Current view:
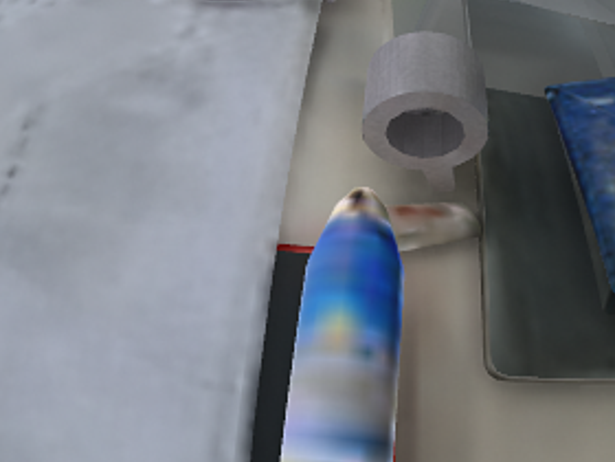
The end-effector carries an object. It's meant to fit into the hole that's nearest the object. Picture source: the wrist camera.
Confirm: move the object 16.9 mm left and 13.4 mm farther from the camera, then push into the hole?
Not yet. That move goes the wrong way. Shift the object 16.9 mm right and 13.4 mm farther from the camera. Then slide it straight in.
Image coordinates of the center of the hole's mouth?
[425, 134]
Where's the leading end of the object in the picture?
[363, 192]
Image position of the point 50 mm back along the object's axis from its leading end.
[343, 381]
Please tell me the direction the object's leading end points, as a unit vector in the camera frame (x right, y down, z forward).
[0.07, -0.83, 0.56]
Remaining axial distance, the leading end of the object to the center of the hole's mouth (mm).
31.4 mm
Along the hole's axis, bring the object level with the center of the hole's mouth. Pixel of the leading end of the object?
[371, 103]
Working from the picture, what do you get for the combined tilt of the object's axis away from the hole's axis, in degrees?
1°
